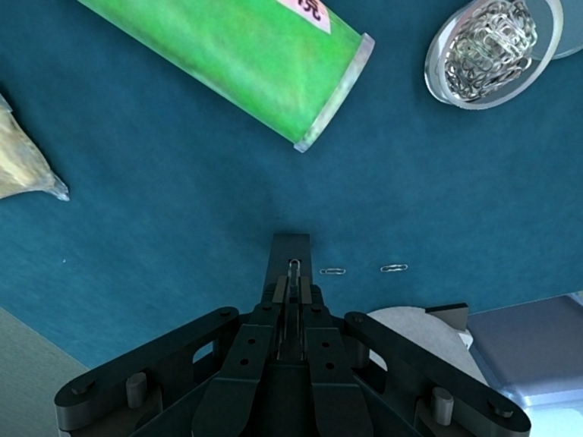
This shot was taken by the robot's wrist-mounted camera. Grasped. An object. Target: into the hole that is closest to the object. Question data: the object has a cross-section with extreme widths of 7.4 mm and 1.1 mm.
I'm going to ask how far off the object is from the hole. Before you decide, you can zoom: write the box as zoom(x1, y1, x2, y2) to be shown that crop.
zoom(260, 240, 360, 340)
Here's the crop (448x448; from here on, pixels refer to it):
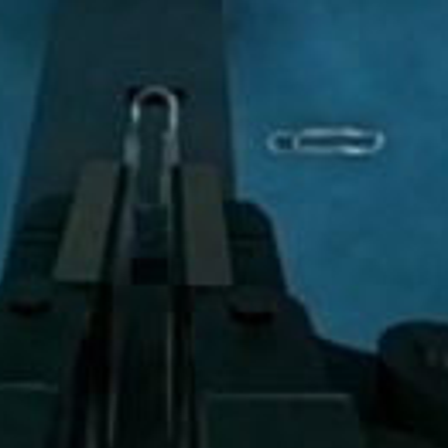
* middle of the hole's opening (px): (149, 270)
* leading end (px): (149, 243)
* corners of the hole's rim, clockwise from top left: (112, 256), (187, 258), (187, 285), (110, 283)
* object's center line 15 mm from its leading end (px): (151, 163)
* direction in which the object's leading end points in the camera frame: [-0.01, 0.92, 0.39]
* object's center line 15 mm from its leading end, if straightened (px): (150, 169)
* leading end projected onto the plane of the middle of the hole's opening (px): (149, 262)
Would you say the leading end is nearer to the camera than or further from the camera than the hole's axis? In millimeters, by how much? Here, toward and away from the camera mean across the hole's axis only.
further, 1.6 mm
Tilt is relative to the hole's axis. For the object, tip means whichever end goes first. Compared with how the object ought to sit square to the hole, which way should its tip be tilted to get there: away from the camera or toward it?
Away from the camera
